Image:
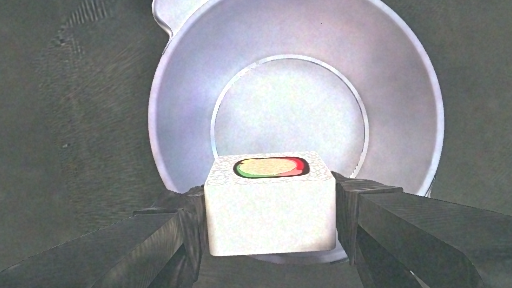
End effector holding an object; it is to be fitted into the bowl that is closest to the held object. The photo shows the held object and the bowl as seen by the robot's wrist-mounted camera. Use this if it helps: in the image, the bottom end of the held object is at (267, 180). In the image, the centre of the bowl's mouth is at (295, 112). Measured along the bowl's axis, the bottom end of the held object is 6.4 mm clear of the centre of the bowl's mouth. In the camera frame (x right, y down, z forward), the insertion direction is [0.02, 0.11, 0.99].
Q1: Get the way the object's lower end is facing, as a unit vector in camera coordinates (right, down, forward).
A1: [0.00, -0.22, 0.98]
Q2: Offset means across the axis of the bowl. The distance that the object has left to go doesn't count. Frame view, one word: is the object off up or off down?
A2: down
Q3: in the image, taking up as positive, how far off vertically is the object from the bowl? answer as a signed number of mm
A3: -27.1 mm
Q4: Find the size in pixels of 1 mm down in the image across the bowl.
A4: 2.4
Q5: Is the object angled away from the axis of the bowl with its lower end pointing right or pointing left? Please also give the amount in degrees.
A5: Left, 1 degree
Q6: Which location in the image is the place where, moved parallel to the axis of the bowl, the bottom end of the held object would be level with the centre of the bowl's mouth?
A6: (267, 180)
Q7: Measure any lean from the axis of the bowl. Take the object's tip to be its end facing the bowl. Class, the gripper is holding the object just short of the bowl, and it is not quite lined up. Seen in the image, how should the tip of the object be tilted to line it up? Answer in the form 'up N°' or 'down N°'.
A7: down 19°
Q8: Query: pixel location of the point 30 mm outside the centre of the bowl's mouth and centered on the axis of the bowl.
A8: (302, 94)
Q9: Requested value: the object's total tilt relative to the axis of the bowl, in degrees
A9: 19 degrees
